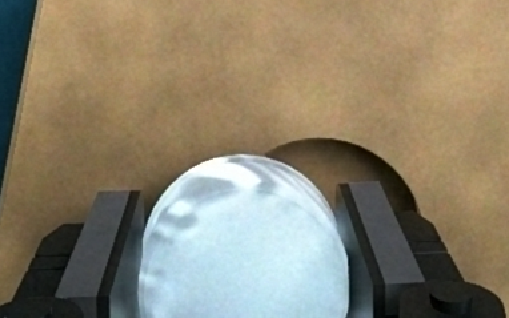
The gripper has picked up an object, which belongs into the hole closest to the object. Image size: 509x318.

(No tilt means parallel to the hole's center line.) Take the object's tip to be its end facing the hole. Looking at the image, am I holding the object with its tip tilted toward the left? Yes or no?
Yes
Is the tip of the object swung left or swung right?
It's swung left.
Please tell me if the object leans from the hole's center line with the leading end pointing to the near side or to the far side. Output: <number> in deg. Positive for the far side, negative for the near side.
1
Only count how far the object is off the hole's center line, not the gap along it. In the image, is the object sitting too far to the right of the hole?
No
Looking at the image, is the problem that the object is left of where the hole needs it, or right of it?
It's left of it.
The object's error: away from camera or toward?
Toward the camera.
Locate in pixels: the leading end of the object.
[241, 252]
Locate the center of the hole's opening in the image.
[320, 242]
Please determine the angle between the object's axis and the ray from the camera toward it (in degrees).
19°
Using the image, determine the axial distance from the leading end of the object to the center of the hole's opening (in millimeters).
15 mm
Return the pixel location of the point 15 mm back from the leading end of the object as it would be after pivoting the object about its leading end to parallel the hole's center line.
[235, 289]
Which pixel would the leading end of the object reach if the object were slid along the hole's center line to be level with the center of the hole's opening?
[247, 222]
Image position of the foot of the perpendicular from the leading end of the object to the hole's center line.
[322, 274]
